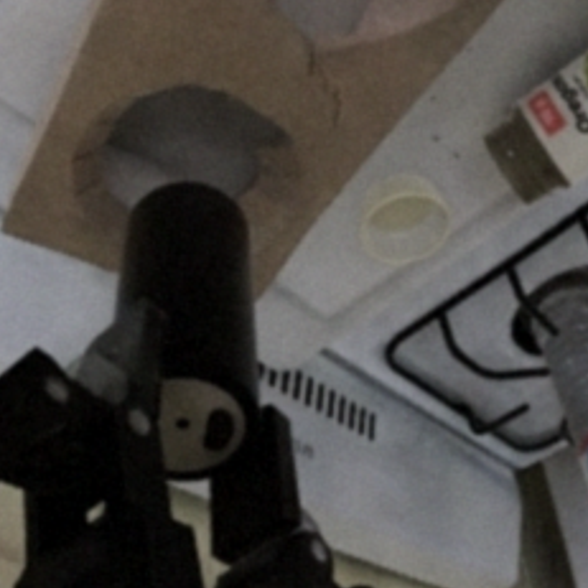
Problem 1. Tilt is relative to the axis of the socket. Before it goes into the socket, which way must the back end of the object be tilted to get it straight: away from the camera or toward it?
The back end must be tilted 13° away from the camera.
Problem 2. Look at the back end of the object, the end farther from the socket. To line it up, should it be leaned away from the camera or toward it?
Away
